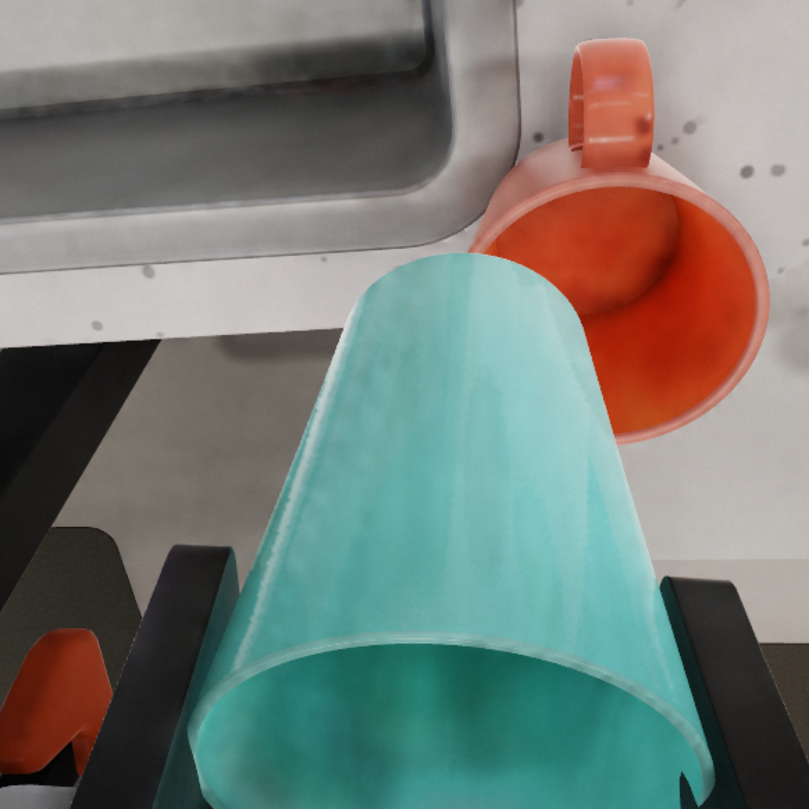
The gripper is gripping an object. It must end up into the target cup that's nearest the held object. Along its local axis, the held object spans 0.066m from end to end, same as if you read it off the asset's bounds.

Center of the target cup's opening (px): [606, 323]
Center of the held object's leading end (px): [463, 351]
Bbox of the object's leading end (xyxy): [343, 248, 585, 438]
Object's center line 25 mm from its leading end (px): [458, 471]
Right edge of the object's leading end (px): [586, 340]
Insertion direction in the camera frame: [0.08, -0.51, 0.86]
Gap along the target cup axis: 28.7 mm
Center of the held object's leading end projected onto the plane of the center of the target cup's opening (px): [466, 266]
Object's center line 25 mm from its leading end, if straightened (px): [458, 455]
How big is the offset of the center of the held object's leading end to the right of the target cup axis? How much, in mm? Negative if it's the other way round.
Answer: -24.1
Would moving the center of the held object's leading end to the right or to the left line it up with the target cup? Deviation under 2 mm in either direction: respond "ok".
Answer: Right
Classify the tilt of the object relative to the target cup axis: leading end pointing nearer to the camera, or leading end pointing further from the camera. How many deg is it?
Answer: Nearer, 6.2 degrees
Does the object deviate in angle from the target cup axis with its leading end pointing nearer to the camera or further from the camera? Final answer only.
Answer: Nearer
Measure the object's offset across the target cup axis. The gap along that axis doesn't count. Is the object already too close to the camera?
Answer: Yes
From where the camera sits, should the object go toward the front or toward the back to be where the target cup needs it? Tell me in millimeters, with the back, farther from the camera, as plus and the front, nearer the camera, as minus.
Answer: +15.0 mm
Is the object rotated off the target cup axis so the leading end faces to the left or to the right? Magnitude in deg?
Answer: Right, 1.0 degrees
